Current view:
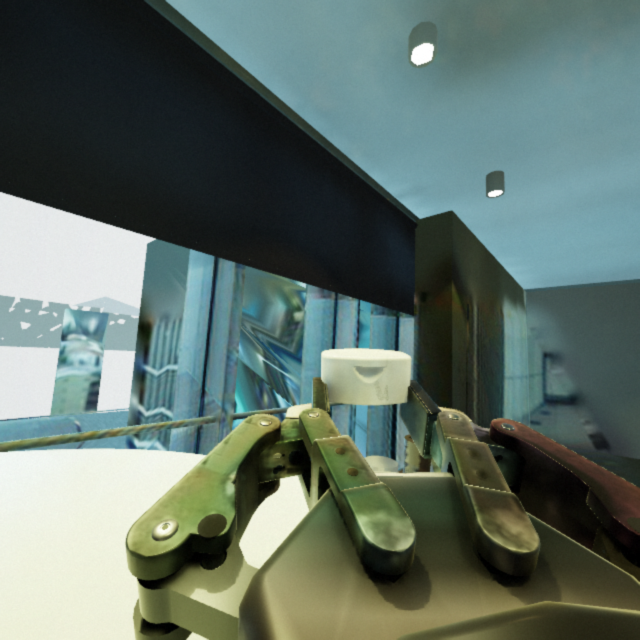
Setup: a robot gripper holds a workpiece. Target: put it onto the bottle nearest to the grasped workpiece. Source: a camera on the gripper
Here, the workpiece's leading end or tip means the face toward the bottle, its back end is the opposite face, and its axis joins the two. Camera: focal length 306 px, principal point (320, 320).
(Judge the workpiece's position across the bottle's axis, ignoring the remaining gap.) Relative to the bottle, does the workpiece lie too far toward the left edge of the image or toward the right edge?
It lies too far toward the left edge.
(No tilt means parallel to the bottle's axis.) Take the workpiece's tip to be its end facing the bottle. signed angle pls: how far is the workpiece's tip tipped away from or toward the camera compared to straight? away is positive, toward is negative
+10°
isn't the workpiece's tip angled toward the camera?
no
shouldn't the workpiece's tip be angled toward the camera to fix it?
yes
